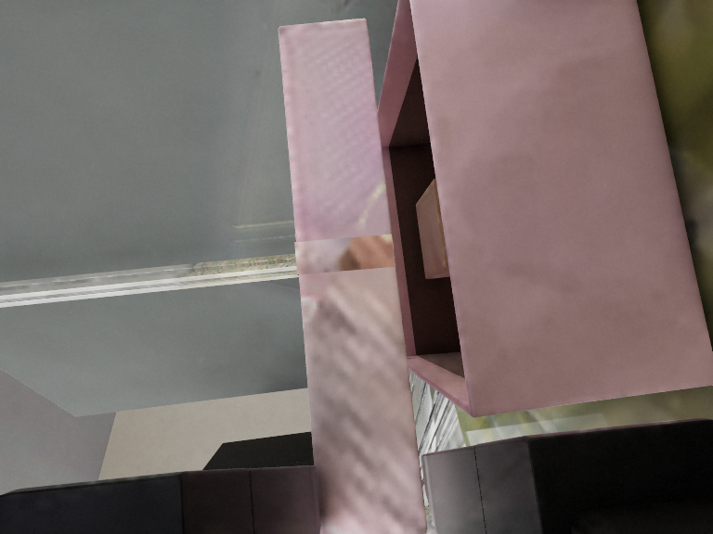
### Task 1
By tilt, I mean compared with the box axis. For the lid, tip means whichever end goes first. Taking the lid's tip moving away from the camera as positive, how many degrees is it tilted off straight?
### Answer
-4°

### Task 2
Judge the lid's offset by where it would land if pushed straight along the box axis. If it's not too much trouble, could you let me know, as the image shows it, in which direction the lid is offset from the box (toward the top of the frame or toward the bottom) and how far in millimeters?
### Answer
Toward the bottom of the frame, 24.6 mm

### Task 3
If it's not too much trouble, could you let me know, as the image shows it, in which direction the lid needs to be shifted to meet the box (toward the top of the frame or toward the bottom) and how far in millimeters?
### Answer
Toward the top of the frame, 24.6 mm

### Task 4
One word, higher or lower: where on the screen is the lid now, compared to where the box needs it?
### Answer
lower
